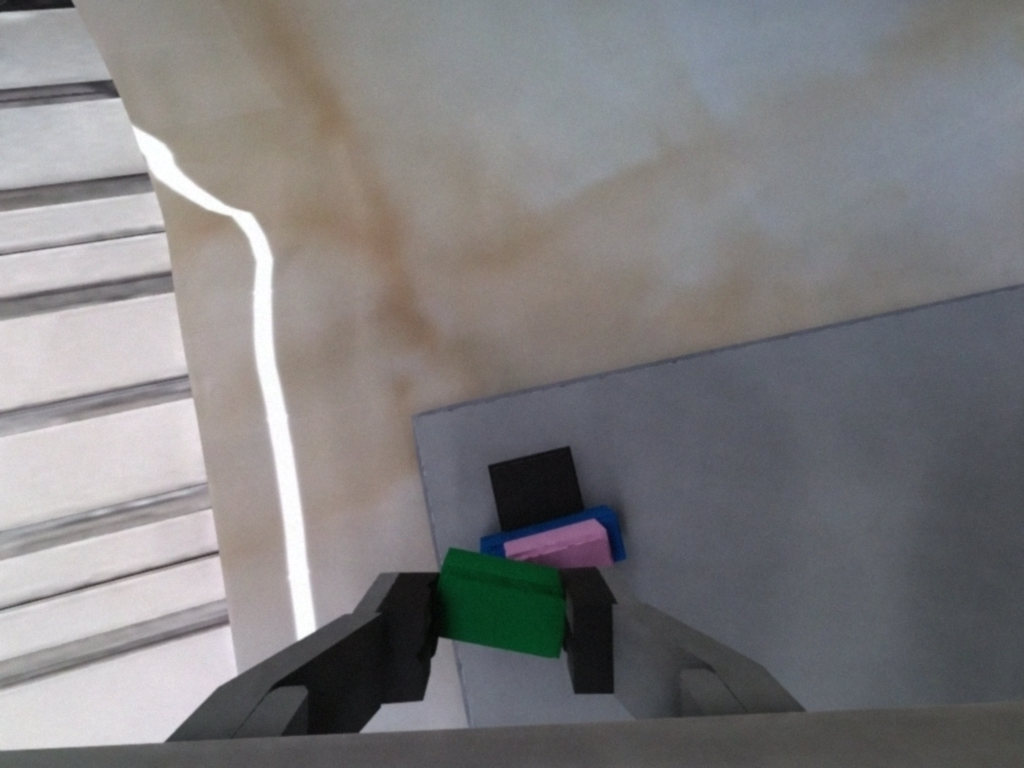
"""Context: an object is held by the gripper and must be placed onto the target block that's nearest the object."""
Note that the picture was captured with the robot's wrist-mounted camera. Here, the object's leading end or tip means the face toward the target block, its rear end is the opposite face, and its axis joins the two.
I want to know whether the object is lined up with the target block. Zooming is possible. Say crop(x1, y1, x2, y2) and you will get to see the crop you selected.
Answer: crop(260, 310, 670, 720)
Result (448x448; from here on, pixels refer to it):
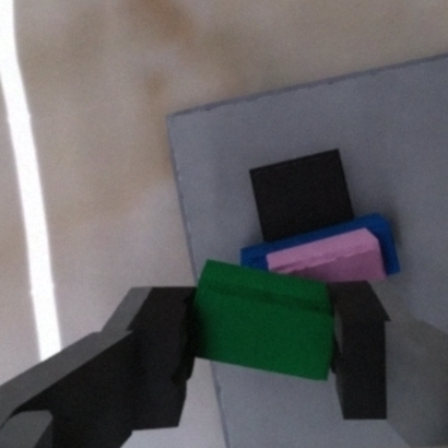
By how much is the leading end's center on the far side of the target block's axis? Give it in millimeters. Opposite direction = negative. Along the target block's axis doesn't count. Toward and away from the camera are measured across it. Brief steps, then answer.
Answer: Leading end at [262, 304], target block at [332, 286]
Gap along the axis ≈ 6.6 mm
Pushed straight on, it lands at [261, 290]
Its miss has a component of 23.7 px nearer to the camera
Scale that way ≈ 3.83 px/mm
Offset = 23.7 / 3.83 = 6.2 mm
Answer: -6.2
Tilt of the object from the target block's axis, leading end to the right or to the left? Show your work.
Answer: Leading end at [262, 304]
10 mm back along its center line: [262, 331]
If it were straight, that would be at [265, 330]
The difference has a component of 2.9 px to the left
At about 4.73 px/mm, that's 2.9 / 4.73 = 0.6 mm
Its rear end leans asin(0.6 / 10) = 3° that way, so its leading end points to the right
Answer: right
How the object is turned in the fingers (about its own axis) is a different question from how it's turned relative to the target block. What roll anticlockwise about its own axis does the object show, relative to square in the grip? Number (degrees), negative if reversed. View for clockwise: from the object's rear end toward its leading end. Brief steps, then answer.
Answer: Across its leading end, its midline runs from [199, 291] to [325, 316]
Square in the fingers, that would run from [197, 306] to [327, 302]
So it's rolled about 12° clockwise
Answer: -12
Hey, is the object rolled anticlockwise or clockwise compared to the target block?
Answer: clockwise
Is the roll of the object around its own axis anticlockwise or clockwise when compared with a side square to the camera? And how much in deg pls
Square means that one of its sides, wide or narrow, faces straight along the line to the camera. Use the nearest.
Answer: 12° clockwise
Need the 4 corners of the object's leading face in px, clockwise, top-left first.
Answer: [206, 258], [331, 283], [319, 350], [191, 325]
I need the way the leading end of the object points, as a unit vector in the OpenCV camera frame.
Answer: [-0.04, 0.08, 1.00]
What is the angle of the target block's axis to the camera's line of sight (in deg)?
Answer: 30
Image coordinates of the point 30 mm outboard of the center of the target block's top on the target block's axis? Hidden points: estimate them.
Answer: [377, 370]
